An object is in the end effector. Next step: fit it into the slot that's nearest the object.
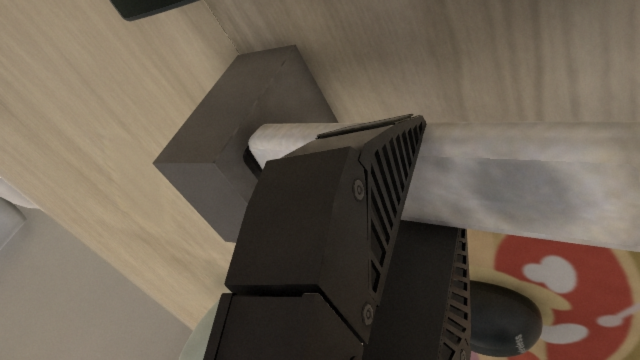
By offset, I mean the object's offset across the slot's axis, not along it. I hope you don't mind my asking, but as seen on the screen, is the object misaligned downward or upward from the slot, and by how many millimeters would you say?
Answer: Upward, 5.4 mm
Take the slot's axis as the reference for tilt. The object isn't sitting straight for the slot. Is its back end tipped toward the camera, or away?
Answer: Toward
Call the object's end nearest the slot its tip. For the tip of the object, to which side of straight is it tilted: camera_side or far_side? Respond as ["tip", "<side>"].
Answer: ["tip", "far_side"]
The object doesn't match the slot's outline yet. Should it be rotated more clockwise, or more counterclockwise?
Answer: It should be rotated more counterclockwise.
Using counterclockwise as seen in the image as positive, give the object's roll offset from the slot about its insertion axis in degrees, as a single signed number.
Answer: -5
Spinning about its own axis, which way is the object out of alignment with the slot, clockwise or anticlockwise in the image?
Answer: It's out clockwise.
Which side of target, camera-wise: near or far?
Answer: Near.
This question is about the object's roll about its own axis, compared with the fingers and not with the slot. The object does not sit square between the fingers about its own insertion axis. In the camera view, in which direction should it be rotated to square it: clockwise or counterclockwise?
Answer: Counterclockwise
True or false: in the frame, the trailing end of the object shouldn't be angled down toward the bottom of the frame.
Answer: True
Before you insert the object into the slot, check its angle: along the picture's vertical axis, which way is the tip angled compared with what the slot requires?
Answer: Up
